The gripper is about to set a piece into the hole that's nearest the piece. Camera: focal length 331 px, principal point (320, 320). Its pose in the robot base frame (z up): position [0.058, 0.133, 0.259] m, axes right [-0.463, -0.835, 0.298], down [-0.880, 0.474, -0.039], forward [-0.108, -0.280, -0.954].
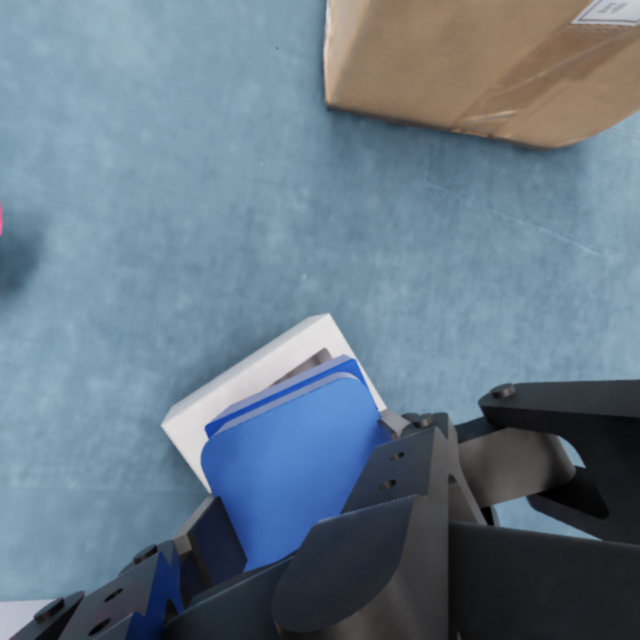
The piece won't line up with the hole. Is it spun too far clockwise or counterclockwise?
It's spun 9° too far clockwise.
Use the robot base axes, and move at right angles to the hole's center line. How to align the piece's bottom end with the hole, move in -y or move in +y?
-y
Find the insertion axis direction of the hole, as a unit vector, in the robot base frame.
[0.00, 0.00, -1.00]
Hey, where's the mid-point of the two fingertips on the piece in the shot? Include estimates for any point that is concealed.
(313, 478)
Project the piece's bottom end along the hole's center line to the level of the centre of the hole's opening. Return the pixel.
(305, 430)
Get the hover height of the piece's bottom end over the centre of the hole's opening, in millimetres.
14 mm
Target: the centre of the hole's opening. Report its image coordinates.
(308, 431)
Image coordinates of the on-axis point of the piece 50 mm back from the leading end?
(313, 482)
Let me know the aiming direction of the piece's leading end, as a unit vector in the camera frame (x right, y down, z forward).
[-0.02, 0.06, 1.00]
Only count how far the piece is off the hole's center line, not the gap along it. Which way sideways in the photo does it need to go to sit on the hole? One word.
right
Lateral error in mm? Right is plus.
-2 mm
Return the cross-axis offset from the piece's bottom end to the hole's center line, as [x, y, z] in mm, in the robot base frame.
[-1.1, -1.2, 0.0]
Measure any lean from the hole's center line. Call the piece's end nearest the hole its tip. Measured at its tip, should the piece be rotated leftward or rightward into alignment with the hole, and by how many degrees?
Leftward, 16°
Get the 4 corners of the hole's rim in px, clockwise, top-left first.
(220, 419), (325, 346), (384, 441), (290, 520)
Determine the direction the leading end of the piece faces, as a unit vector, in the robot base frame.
[-0.15, -0.23, -0.96]
